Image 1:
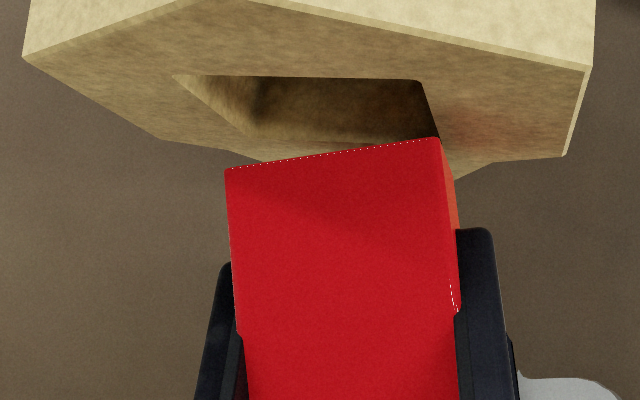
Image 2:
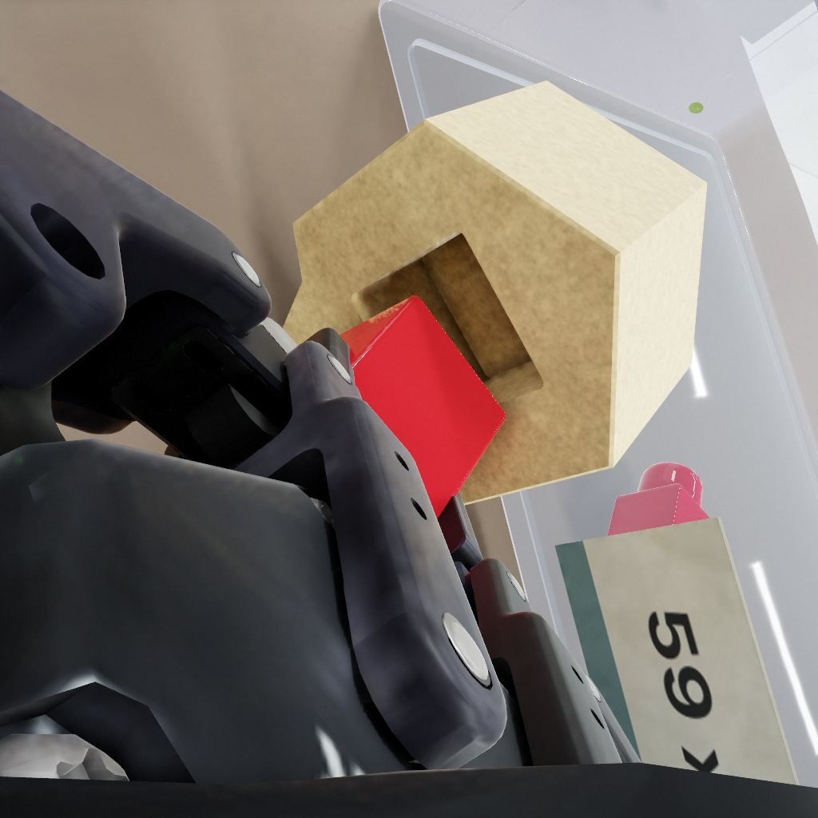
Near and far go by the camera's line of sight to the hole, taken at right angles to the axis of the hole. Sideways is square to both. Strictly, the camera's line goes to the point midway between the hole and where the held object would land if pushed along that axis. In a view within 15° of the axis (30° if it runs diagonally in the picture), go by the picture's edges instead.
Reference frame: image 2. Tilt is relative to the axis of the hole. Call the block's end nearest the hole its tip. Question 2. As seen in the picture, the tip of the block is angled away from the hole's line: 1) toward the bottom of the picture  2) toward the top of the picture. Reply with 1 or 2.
2

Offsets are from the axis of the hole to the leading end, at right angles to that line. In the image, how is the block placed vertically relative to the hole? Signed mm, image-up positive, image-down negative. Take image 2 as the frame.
-3 mm

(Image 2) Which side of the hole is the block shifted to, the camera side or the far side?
The far side, 6 mm.
